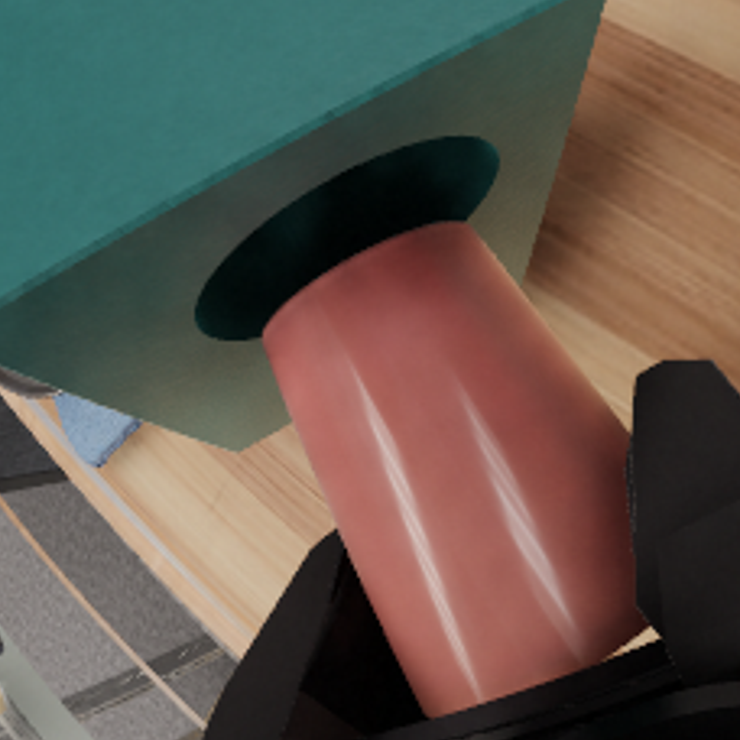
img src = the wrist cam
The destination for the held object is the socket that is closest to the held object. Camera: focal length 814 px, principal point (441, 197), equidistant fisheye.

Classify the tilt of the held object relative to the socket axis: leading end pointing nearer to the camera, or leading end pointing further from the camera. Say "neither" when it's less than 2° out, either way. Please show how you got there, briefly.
If it were straight, the held object would be seen about 74° from end-on
It's seen about 75° from end-on
Its rear end leans 75 - 74 = 1° further from the camera, so its leading end points nearer to the camera
So: neither
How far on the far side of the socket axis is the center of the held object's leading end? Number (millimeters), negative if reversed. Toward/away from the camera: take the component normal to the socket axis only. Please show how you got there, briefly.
Leading end at (368, 286), socket at (353, 248)
Gap along the axis ≈ 2.3 mm
Pushed straight in, it lands at (360, 273)
Its miss has a component of 25.0 px further from the camera
Scale that way ≈ 2.42 px/mm
Offset = 25.0 / 2.42 = 10.3 mm
So: 10.3
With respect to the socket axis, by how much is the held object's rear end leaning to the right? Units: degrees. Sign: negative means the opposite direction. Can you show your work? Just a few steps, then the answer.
Leading end at (368, 286)
50 mm back along its center line: (557, 610)
If it were straight, that would be at (568, 606)
The difference has a component of 11.4 px to the left
At about 7.85 px/mm, that's 11.4 / 7.85 = 1.5 mm
Its rear end leans asin(1.5 / 50) = 2° that way, so its leading end points to the right
So: -2
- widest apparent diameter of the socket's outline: 347 px
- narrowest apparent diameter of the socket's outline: 118 px
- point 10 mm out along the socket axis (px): (393, 315)
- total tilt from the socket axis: 2°
